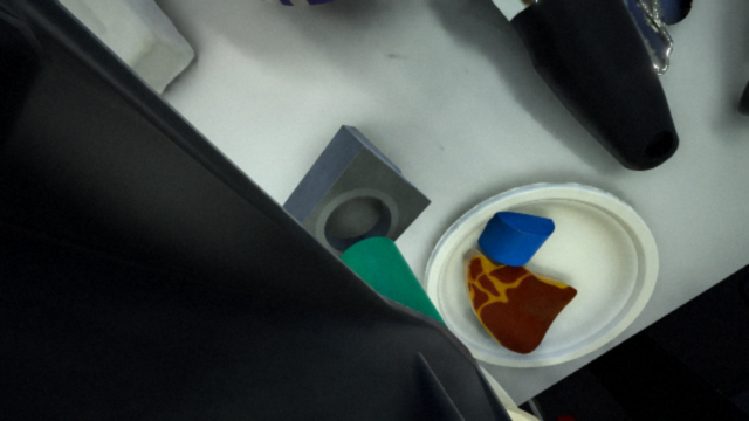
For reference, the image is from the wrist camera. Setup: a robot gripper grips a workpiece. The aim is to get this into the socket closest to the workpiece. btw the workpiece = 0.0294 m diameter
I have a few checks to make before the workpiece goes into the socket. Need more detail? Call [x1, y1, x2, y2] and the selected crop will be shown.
[280, 130, 460, 310]
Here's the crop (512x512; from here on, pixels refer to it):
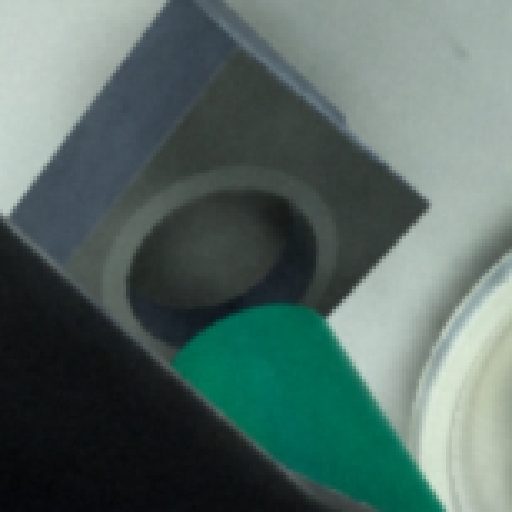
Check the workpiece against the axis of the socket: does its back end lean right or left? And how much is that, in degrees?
0°
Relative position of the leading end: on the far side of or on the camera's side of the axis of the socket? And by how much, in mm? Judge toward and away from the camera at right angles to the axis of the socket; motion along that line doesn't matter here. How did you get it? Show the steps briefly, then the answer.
Leading end at (249, 370), socket at (226, 275)
Gap along the axis ≈ 8.2 mm
Pushed straight in, it lands at (234, 336)
Its miss has a component of 58.2 px away from the camera
Scale that way ≈ 4.48 px/mm
Offset = 58.2 / 4.48 = 13.0 mm
Answer: Far side, 13.0 mm
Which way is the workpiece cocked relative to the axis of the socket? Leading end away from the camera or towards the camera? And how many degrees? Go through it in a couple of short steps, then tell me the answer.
If it were straight, the workpiece would be seen about 49° from end-on
It's seen about 55° from end-on
Its back end leans 55 - 49 = 6° away from the camera, so its leading end points towards the camera
Answer: Towards, 6°
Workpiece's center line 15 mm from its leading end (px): (286, 448)
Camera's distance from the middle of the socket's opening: 10.1 cm
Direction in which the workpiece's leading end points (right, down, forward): [-0.37, -0.59, 0.71]
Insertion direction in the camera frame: [-0.34, -0.52, 0.78]
